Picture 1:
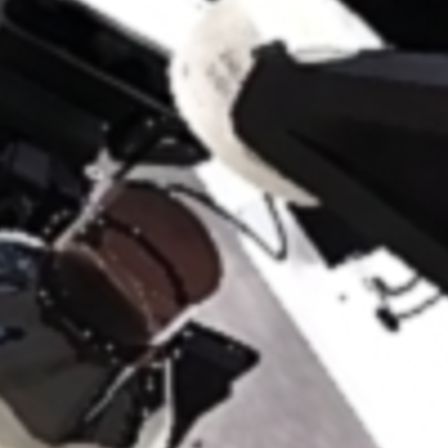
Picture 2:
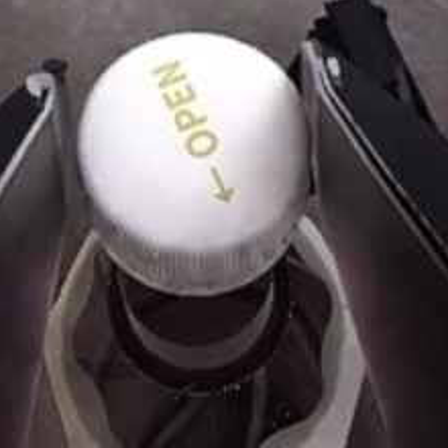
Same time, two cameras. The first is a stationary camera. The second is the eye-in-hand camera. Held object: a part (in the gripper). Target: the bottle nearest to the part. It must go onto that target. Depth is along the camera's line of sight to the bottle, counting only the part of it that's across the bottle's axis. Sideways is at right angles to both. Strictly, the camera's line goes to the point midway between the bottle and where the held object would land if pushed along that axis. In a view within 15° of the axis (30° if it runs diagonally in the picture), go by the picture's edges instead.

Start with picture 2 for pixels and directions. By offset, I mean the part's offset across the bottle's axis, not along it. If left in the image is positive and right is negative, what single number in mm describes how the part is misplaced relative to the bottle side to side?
-1.6 mm
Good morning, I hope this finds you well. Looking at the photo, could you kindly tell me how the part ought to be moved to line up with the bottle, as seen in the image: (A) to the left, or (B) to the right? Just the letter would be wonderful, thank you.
A
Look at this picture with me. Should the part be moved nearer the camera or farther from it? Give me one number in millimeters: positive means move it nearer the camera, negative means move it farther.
+1.9 mm
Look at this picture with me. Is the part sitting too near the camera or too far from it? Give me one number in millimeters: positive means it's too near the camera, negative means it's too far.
-1.9 mm
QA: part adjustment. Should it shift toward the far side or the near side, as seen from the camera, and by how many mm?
Near side, 1.9 mm
